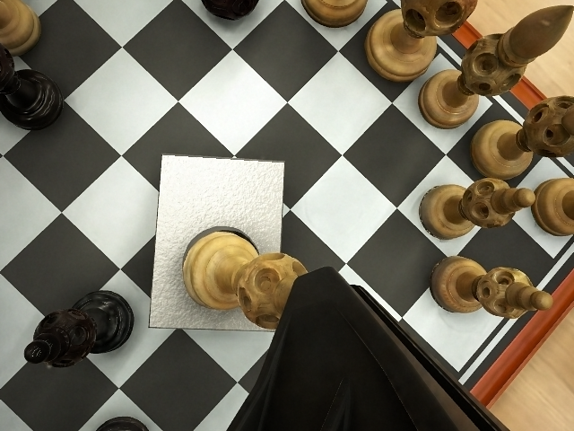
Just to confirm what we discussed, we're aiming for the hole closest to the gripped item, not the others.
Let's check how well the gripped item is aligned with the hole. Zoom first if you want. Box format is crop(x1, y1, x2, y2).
crop(110, 160, 320, 370)
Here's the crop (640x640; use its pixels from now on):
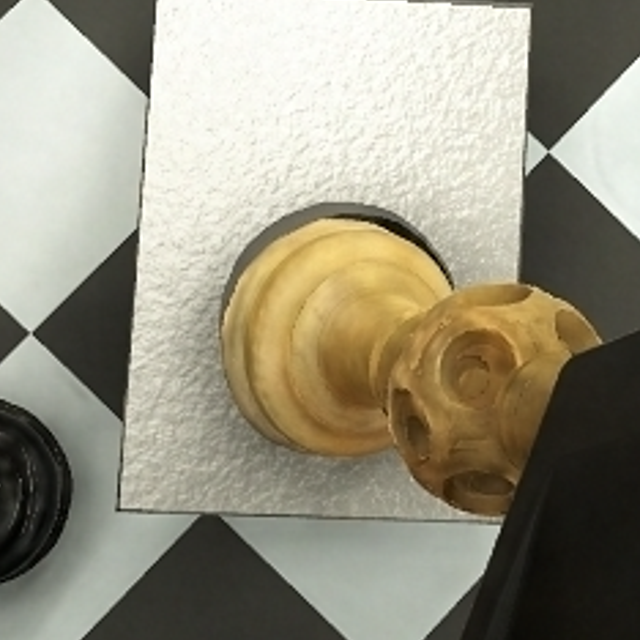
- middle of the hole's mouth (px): (338, 320)
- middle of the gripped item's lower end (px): (332, 335)
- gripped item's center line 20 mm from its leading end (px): (402, 358)
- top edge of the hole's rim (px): (340, 199)
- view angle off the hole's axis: 4°
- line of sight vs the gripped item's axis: 24°
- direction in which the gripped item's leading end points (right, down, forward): [-0.52, -0.01, 0.85]

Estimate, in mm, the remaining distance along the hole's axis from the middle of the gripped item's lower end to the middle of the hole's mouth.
Unclear when looking along the axis: probably 0 to 11 mm. A side view would settle it.
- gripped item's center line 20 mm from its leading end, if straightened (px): (318, 342)
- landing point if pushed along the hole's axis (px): (336, 333)

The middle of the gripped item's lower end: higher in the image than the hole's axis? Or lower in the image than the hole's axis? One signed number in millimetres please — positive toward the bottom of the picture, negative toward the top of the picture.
1.7

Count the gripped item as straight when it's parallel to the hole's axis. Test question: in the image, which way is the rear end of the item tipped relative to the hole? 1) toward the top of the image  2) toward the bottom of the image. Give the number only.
2

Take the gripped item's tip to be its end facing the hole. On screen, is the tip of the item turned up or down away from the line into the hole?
up

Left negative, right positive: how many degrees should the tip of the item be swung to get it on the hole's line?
26°
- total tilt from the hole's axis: 27°
